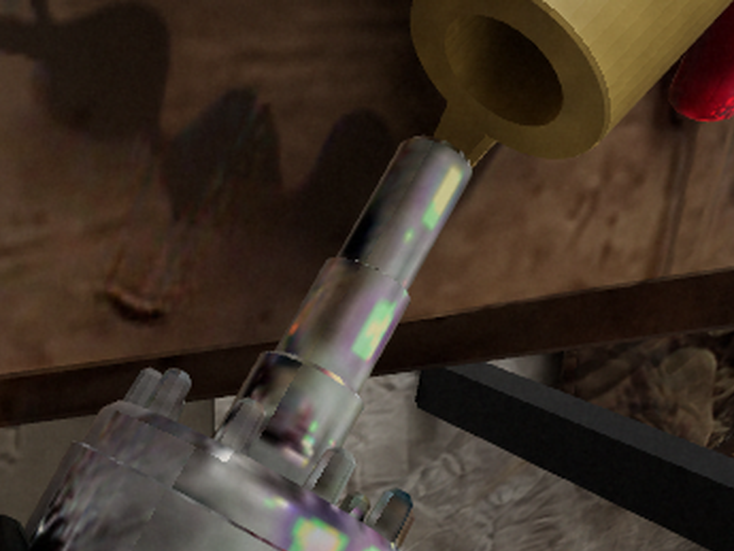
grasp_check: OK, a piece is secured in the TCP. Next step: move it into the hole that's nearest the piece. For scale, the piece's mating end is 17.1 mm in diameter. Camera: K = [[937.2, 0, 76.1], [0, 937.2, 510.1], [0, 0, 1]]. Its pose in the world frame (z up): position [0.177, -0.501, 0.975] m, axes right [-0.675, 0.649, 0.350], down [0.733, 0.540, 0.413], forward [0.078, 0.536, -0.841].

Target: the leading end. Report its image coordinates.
[438, 155]
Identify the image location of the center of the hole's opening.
[501, 72]
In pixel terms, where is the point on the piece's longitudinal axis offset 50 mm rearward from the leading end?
[271, 451]
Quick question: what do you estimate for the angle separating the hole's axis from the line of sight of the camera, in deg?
61°
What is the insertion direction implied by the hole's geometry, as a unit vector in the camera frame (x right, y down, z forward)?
[0.68, -0.73, -0.08]
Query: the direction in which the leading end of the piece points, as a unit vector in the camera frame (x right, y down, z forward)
[0.49, -0.87, -0.04]
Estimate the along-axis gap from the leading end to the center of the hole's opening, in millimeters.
10 mm
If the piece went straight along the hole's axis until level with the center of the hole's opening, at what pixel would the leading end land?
[486, 103]
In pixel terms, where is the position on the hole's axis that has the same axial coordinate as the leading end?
[450, 128]
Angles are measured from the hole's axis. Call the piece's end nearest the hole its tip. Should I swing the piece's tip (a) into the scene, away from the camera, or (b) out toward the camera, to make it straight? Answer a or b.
b
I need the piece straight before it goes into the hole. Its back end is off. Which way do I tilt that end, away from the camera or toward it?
Away from the camera.
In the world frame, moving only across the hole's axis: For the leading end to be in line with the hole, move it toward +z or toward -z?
+z
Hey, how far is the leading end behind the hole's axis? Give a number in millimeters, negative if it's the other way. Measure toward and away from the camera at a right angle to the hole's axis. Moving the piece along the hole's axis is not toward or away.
+9
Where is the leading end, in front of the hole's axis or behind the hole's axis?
Behind
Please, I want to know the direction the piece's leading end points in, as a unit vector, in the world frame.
[-0.97, -0.18, -0.16]
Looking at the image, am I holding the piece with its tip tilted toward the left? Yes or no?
Yes
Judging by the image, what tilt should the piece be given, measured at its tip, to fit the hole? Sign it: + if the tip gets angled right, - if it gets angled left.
14°
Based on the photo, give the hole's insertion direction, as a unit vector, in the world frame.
[-1.00, 0.00, 0.00]
